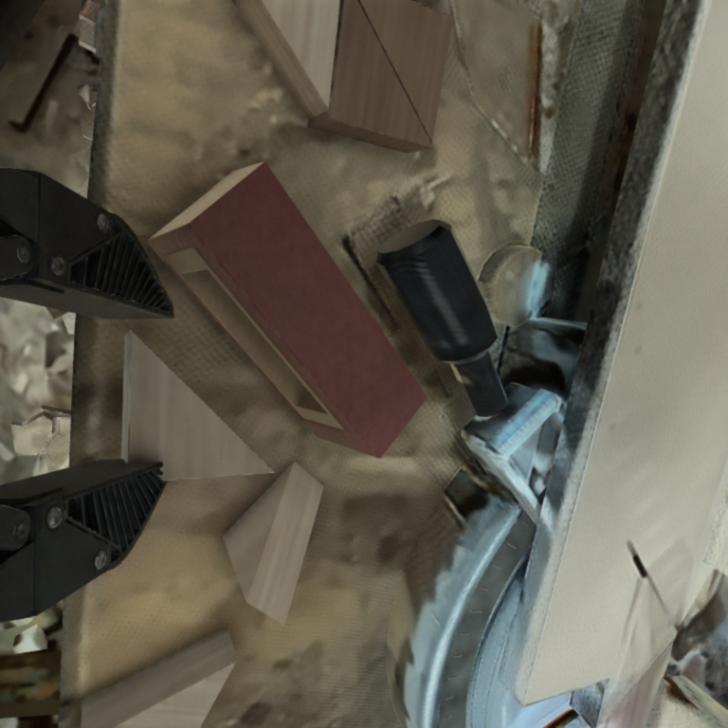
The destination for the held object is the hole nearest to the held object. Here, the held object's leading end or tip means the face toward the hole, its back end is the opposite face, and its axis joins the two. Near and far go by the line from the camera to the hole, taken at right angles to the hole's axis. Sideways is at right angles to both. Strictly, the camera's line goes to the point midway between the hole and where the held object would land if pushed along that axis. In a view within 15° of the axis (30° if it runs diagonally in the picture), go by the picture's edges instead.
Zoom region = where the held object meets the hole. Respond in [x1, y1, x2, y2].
[50, 160, 400, 510]
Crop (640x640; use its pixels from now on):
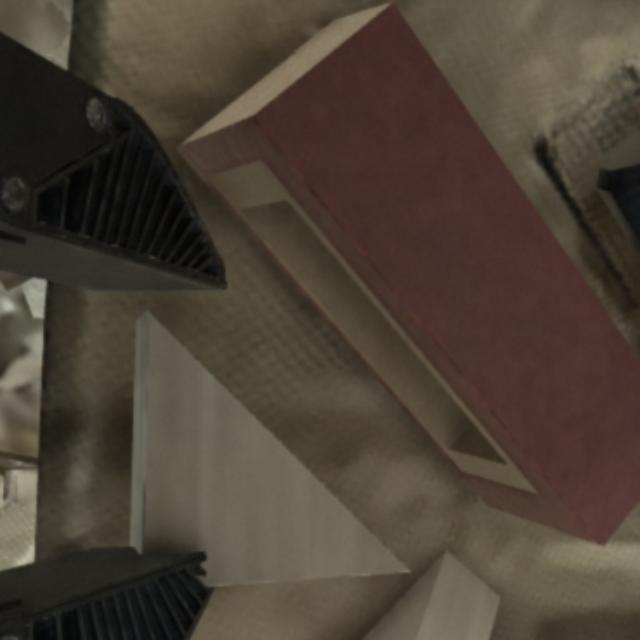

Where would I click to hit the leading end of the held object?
(274, 446)

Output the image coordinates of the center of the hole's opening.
(378, 341)

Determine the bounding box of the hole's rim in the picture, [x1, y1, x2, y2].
[239, 199, 509, 465]

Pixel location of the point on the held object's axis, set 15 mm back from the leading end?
(217, 502)

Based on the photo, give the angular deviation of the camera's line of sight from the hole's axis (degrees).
73

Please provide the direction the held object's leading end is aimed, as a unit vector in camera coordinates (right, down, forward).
[0.62, -0.69, 0.38]

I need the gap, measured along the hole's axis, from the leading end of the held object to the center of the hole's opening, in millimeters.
31

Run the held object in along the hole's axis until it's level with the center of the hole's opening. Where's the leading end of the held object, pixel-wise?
(381, 339)

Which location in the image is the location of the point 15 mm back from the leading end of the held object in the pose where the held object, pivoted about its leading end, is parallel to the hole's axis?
(218, 502)

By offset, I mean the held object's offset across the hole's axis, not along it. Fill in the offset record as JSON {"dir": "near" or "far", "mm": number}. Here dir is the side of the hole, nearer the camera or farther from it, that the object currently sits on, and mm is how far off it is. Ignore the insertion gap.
{"dir": "near", "mm": 3}

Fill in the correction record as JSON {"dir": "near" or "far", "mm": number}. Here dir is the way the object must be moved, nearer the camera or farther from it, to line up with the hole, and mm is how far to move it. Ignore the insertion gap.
{"dir": "far", "mm": 3}

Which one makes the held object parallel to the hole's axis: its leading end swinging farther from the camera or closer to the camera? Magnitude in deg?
1° farther

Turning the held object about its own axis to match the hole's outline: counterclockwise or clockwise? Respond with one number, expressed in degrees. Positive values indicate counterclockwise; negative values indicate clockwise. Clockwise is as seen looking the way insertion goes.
-10

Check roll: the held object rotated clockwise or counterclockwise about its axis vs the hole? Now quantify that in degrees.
10° counterclockwise

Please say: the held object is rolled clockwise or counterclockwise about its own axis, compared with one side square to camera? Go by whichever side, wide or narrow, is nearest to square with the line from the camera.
Clockwise

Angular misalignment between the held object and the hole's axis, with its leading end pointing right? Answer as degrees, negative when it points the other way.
1

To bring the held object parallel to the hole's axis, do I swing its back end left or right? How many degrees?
1° right
